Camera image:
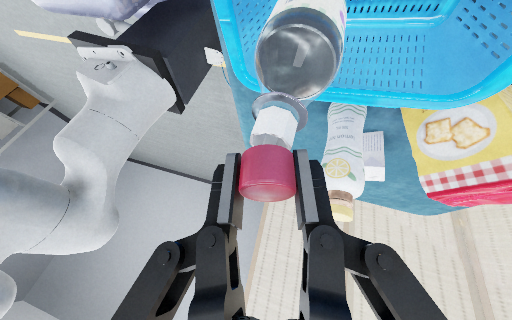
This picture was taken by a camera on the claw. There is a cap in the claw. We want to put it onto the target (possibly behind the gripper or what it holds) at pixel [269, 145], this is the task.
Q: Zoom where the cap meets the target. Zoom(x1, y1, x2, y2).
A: zoom(220, 120, 320, 220)
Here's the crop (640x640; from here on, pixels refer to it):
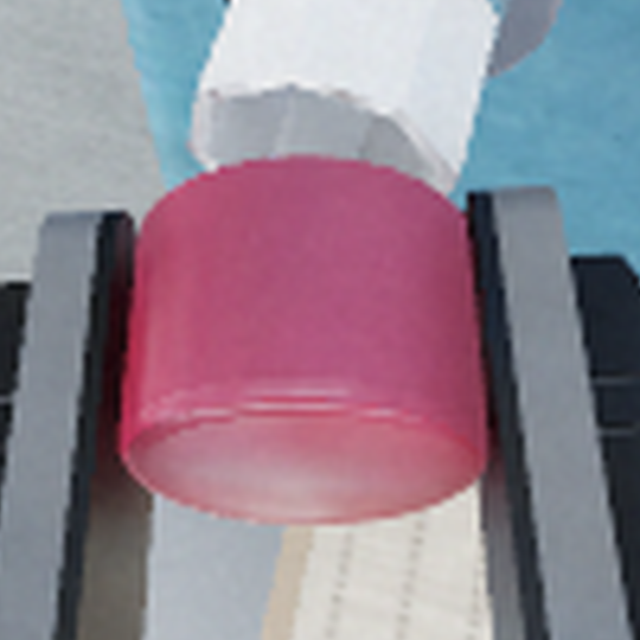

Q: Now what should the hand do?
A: Tilt the cap's back end 14 degrees left and 5 degrees farther from the camera, pivoting on its leading end. Shift the cap 1.2 mm left and 6.9 mm closer to the camera. Then push it straight on.

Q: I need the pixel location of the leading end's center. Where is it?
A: [303, 252]

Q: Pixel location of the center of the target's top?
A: [317, 162]

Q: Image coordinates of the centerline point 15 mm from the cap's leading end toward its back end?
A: [302, 408]

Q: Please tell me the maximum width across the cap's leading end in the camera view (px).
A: 334

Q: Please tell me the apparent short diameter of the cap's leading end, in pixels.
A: 171

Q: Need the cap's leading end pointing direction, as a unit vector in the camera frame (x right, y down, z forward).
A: [0.04, -0.86, 0.51]

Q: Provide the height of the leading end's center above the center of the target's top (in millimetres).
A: 5.1

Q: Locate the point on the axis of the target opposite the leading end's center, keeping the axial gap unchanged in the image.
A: [301, 212]

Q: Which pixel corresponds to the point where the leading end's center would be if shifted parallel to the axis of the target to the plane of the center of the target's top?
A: [318, 204]

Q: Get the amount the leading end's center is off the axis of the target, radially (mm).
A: 7.0
